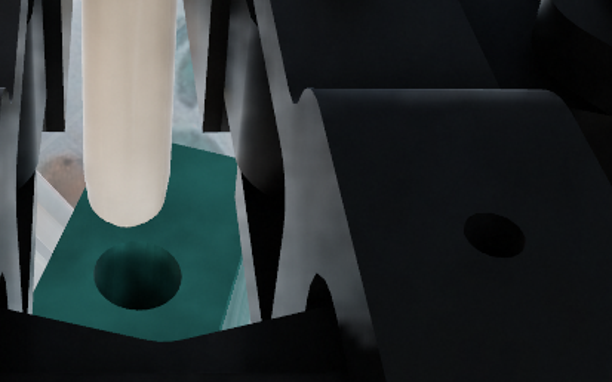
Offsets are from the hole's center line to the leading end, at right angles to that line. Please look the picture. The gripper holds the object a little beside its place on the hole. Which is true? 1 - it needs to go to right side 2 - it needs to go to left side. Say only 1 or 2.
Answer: 1
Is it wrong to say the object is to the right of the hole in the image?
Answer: Yes
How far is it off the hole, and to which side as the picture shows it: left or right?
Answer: 1.8 mm to the left
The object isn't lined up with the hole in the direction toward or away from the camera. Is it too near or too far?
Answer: Too near
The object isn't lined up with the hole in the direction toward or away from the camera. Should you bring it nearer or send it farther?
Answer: Farther
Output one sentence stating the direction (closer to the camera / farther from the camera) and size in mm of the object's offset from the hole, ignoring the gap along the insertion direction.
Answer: The object is 1.6 mm closer to the camera.
